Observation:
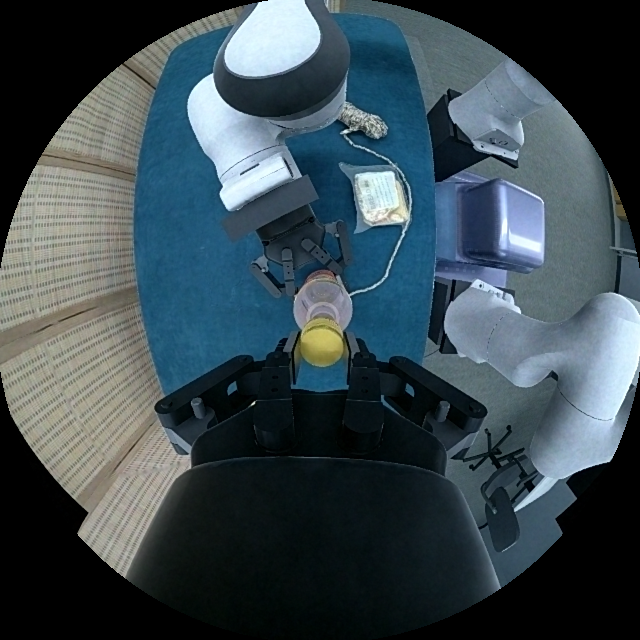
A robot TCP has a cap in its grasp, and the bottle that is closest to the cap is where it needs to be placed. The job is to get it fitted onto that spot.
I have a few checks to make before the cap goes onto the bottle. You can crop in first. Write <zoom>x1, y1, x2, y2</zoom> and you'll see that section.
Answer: <zoom>270, 280, 370, 380</zoom>
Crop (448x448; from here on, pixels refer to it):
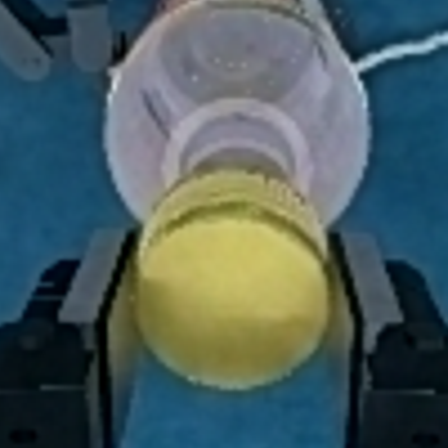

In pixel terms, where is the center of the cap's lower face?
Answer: (233, 253)

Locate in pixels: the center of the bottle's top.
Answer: (237, 199)

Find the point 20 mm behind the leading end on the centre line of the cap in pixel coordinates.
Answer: (232, 303)

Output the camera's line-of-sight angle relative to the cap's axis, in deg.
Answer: 21°

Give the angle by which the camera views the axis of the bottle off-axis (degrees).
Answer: 18°

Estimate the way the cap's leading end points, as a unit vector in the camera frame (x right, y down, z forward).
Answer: [0.01, -0.30, 0.95]

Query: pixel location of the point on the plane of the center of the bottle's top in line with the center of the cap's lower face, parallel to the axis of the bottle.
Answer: (235, 188)

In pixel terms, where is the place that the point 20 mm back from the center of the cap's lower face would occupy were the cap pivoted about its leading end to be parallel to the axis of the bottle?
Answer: (231, 303)

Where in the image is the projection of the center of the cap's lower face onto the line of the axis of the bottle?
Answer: (236, 266)

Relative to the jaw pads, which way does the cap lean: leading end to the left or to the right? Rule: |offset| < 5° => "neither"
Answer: neither

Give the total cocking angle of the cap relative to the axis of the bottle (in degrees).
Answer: 0°
